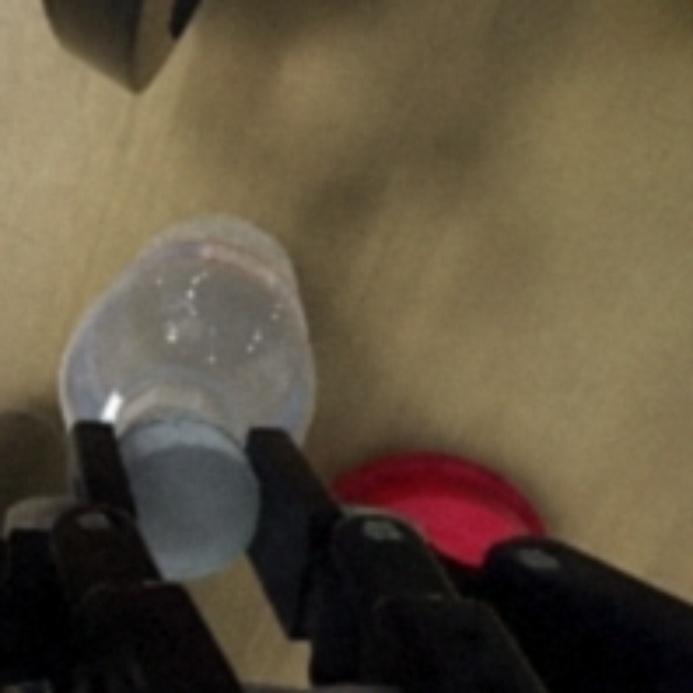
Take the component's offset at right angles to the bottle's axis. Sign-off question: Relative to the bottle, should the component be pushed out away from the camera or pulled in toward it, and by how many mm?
Out away from the camera, 1 mm

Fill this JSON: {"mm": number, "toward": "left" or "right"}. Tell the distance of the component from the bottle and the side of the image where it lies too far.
{"mm": 3, "toward": "right"}

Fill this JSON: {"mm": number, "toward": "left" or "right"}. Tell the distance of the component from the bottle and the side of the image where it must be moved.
{"mm": 3, "toward": "left"}

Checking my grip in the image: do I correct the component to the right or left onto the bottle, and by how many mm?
Left, 3 mm

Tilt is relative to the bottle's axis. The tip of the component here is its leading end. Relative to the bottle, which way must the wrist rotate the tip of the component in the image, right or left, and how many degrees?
Right, 15.1 degrees

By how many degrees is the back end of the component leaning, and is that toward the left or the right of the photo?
15.1°, toward the right.

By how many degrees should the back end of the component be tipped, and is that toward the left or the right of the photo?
15.1°, toward the left.
